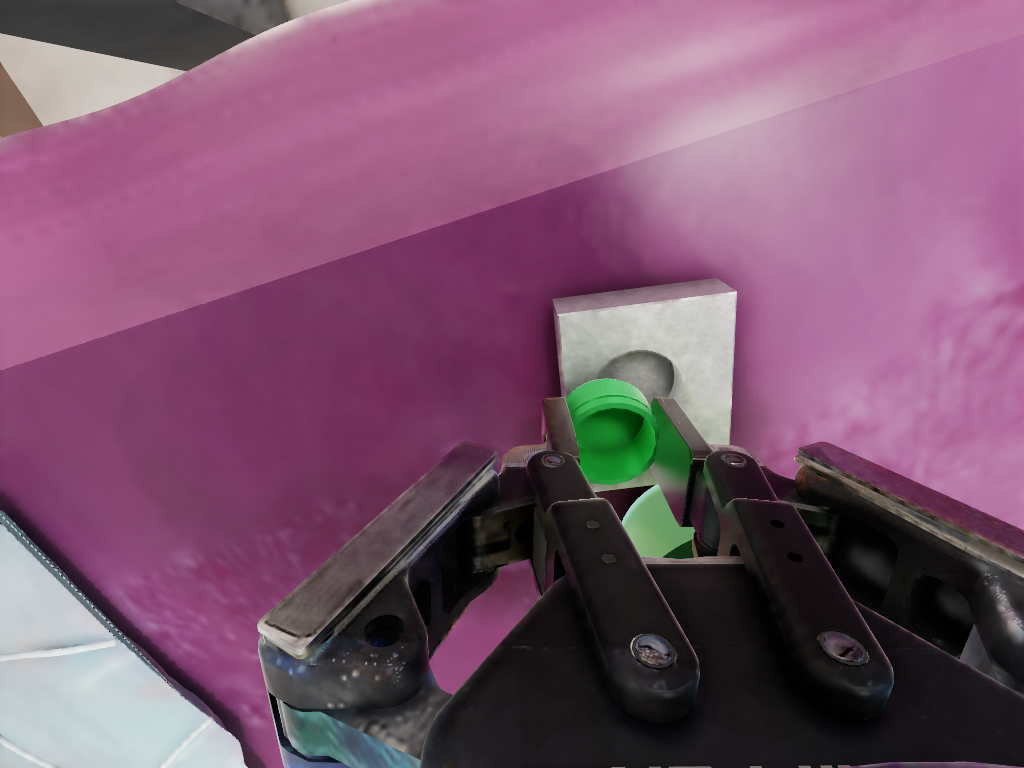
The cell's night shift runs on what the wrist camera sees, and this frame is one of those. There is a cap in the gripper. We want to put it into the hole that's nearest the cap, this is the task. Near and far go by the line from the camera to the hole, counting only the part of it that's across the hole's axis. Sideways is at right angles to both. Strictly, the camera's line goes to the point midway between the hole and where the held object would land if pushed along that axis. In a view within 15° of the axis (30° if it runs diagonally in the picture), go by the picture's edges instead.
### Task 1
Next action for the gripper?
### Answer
Swing the cap's back end 3 degrees right and 4 degrees closer to the camera, pivoting on its leading end. Shift the cap 12.5 mm right and 1.0 mm closer to the camera. Then guide it straight in.
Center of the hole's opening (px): (636, 393)
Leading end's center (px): (602, 415)
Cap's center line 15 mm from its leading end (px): (610, 442)
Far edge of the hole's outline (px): (652, 430)
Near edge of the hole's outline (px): (619, 354)
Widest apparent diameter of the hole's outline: 96 px
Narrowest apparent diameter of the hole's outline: 82 px
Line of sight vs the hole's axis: 29 degrees
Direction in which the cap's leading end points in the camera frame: [-0.01, -0.49, 0.87]
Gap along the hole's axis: 2.5 mm
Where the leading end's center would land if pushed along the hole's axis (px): (601, 412)
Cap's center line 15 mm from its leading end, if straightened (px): (611, 439)
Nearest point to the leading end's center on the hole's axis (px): (638, 397)
